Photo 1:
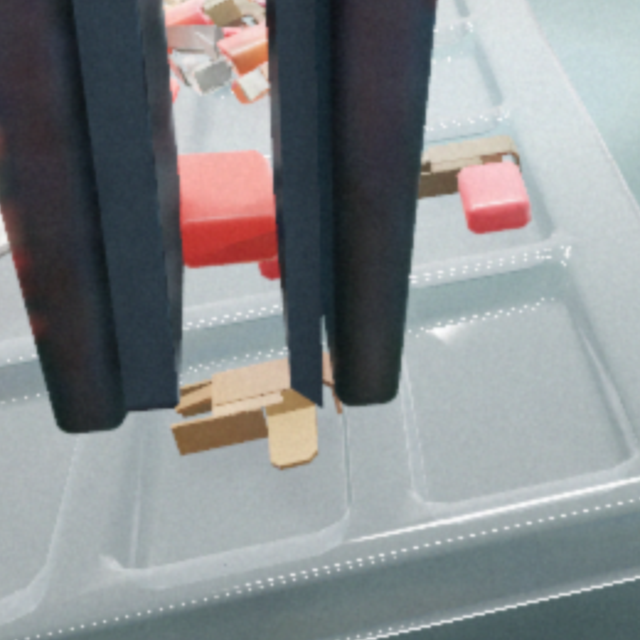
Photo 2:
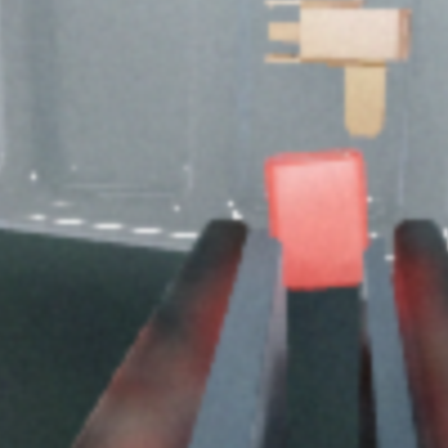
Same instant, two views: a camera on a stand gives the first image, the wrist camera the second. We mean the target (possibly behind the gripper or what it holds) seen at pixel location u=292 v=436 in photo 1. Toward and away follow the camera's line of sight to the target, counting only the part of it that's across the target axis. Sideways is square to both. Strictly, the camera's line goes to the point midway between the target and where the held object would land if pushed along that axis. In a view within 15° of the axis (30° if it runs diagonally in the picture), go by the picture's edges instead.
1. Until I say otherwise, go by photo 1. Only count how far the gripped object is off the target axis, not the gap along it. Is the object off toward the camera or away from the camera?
toward the camera

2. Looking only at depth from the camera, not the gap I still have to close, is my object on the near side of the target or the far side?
It's on the near side.

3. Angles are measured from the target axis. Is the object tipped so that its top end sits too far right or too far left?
right

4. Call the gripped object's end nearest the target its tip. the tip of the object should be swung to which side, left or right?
right

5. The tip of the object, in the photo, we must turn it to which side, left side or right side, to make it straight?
right

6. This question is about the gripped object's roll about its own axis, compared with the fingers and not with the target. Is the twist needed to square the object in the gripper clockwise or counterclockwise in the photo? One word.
clockwise

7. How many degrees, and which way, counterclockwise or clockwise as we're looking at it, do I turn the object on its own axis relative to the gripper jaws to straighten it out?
4 degrees clockwise
